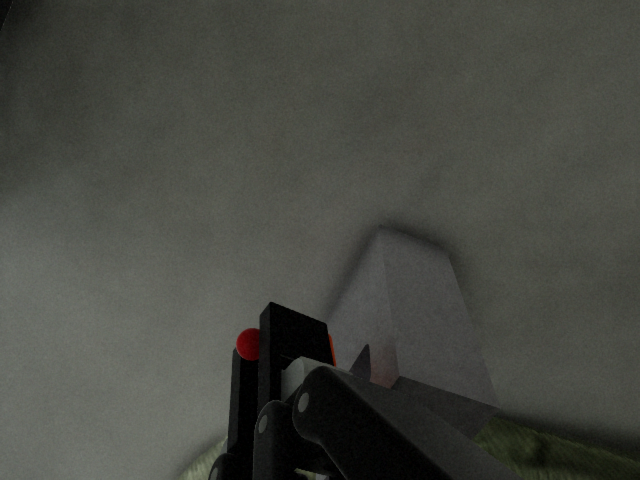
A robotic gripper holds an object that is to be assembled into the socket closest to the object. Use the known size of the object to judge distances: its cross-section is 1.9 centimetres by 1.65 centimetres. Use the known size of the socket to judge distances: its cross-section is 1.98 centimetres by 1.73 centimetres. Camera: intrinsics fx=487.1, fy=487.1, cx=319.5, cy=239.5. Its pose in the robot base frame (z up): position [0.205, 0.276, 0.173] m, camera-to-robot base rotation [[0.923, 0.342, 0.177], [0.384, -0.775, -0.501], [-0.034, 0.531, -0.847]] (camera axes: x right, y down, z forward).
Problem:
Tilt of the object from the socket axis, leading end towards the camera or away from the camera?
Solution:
Away
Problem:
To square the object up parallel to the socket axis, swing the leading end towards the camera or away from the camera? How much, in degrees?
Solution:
13.6° towards
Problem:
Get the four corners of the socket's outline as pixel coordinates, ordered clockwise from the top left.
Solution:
[368, 339], [371, 379], [345, 418], [344, 377]
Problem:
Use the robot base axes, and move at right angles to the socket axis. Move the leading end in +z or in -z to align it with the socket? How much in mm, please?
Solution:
2.2 mm +z
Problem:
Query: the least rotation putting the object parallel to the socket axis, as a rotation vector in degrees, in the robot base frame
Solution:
[0, -9, 10]
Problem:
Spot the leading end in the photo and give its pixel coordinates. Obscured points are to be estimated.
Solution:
[321, 367]
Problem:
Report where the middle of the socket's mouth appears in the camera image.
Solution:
[357, 378]
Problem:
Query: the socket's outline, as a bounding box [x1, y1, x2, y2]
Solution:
[344, 339, 371, 418]
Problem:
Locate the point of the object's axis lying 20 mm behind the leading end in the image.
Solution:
[269, 349]
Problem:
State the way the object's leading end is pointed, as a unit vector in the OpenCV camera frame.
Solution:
[0.84, 0.38, 0.39]
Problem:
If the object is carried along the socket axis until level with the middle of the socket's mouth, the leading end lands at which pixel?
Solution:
[354, 377]
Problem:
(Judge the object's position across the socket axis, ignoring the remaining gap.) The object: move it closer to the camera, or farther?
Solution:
Closer
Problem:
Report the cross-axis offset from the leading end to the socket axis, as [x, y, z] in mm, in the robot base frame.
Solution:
[0.0, 2.2, 2.2]
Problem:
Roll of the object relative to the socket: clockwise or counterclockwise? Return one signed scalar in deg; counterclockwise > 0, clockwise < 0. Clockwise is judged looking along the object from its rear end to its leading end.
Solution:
-0.2
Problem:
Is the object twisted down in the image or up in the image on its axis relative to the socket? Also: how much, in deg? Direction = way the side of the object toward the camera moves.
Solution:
0.2° down
